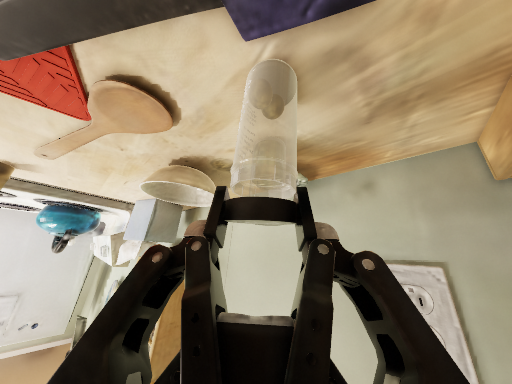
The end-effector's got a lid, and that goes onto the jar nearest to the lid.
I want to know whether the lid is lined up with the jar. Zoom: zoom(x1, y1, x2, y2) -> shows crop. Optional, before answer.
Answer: zoom(220, 150, 330, 260)
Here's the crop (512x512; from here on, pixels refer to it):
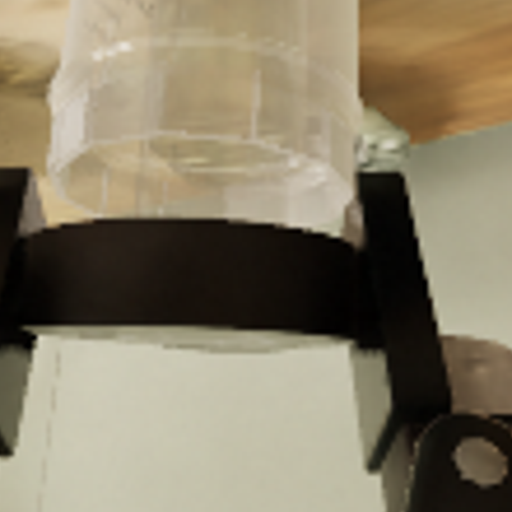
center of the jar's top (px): [197, 197]
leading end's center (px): [191, 250]
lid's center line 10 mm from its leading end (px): [189, 315]
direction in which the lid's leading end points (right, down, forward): [0.04, -0.97, 0.24]
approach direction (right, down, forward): [0.07, -0.94, 0.34]
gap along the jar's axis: 5.7 mm
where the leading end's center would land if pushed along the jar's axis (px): [193, 215]
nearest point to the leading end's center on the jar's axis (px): [195, 234]
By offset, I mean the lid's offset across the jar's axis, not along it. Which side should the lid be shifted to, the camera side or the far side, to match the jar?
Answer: The camera side, 8.3 mm.
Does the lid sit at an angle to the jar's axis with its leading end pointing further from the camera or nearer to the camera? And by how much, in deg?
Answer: 6.6 degrees nearer
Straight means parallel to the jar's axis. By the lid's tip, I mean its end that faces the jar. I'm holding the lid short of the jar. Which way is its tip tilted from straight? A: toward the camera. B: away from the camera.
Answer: A
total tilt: 6.7 degrees
